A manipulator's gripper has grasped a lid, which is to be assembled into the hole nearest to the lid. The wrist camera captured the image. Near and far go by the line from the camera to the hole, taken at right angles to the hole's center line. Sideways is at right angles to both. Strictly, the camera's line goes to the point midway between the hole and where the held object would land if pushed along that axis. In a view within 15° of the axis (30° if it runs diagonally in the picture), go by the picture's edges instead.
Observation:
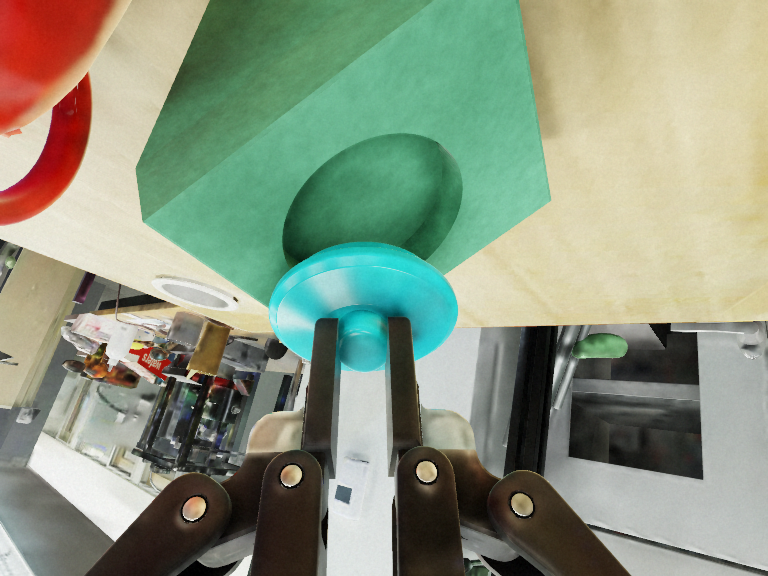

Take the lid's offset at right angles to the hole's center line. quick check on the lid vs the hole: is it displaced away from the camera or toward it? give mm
away from the camera, 13.9 mm

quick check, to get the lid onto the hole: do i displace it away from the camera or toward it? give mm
toward the camera, 13.9 mm

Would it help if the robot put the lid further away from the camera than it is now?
No

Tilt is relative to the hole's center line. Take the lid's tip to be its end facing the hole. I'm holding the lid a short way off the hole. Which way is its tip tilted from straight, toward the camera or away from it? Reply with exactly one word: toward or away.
away

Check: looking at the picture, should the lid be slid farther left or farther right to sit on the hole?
Farther right

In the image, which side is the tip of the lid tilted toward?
Right

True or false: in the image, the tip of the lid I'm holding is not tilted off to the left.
True
